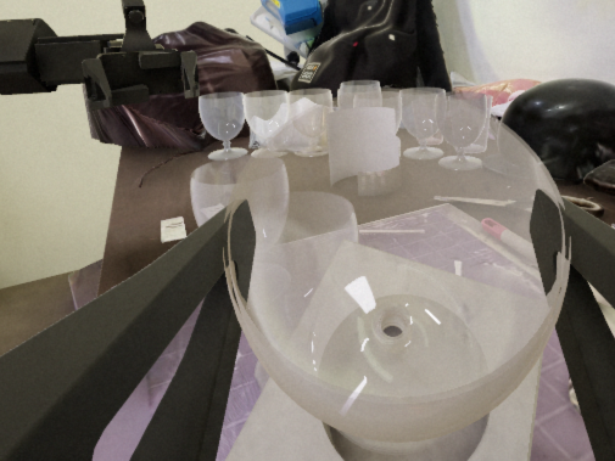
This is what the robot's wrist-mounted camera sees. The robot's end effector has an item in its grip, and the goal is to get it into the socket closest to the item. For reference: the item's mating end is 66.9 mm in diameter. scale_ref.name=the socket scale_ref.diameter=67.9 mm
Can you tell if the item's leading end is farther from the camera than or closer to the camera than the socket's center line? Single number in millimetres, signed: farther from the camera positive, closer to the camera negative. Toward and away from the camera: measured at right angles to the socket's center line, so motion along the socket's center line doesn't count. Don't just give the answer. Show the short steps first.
Leading end at [392, 346], socket at [402, 376]
Gap along the axis ≈ 11.3 mm
Pushed straight in, it lands at [394, 358]
Its miss has a component of 19.2 px farther from the camera
Scale that way ≈ 2.72 px/mm
Offset = 19.2 / 2.72 = 7.1 mm
=> +7.1
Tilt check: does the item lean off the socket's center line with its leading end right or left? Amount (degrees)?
3° left
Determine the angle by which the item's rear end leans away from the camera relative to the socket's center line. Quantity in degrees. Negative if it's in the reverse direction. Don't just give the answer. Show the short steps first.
If it were straight, the item would be seen about 22° from end-on
It's seen about 15° from end-on
Its rear end leans 22 - 15 = 7° closer to the camera, so its leading end points farther from the camera
=> -7
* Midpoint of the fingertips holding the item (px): [390, 212]
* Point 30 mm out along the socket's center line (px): [397, 343]
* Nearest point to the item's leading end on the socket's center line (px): [400, 365]
